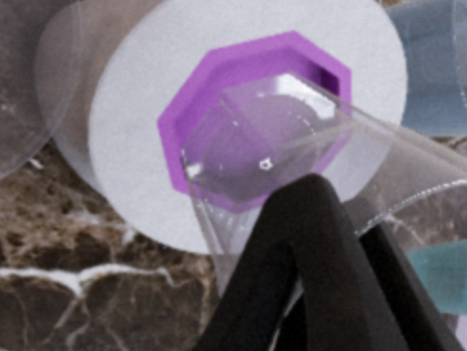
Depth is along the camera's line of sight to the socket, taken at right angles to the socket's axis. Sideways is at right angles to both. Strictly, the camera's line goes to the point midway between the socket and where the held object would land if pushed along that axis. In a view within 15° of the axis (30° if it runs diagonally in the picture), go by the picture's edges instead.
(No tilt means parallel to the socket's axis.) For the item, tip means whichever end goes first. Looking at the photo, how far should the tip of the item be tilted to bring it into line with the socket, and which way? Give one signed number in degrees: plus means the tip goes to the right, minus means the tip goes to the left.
4.6°
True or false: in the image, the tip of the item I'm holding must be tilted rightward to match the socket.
True
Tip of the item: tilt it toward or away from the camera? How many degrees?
Toward, 2.9°
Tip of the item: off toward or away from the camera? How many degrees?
Away, 2.9°
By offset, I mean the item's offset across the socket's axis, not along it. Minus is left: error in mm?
-4 mm
